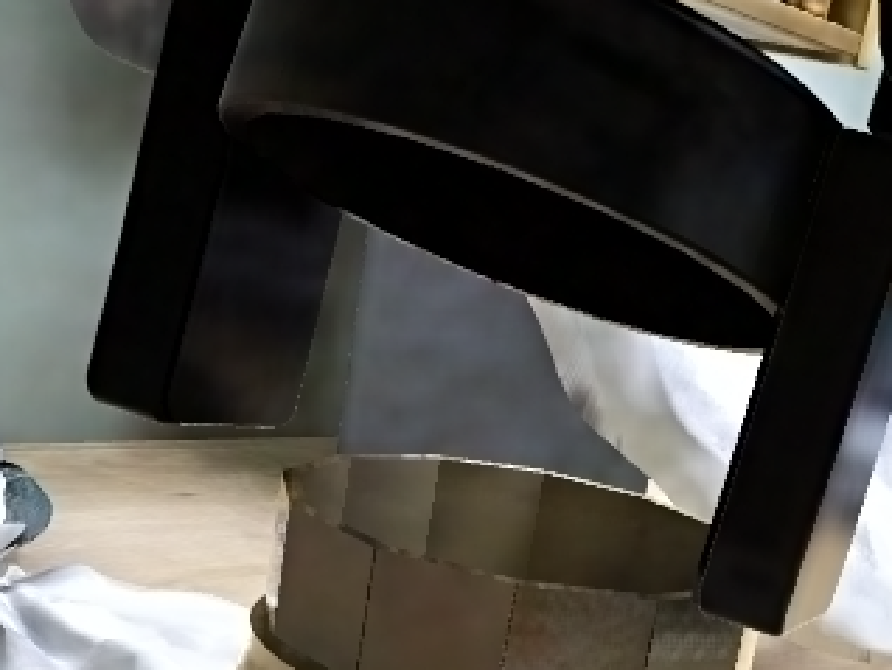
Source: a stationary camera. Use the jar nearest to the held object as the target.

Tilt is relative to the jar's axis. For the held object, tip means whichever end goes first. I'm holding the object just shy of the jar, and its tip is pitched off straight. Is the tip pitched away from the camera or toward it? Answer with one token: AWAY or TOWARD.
TOWARD

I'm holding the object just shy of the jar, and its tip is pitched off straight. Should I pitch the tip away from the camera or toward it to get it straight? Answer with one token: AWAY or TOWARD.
AWAY

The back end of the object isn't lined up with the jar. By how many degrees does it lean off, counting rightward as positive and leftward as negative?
+9°

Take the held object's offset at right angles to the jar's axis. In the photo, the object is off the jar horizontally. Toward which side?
The left side

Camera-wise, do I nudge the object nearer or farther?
farther

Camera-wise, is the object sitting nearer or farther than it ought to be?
nearer

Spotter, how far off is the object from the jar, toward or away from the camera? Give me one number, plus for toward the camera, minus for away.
+3.8 mm
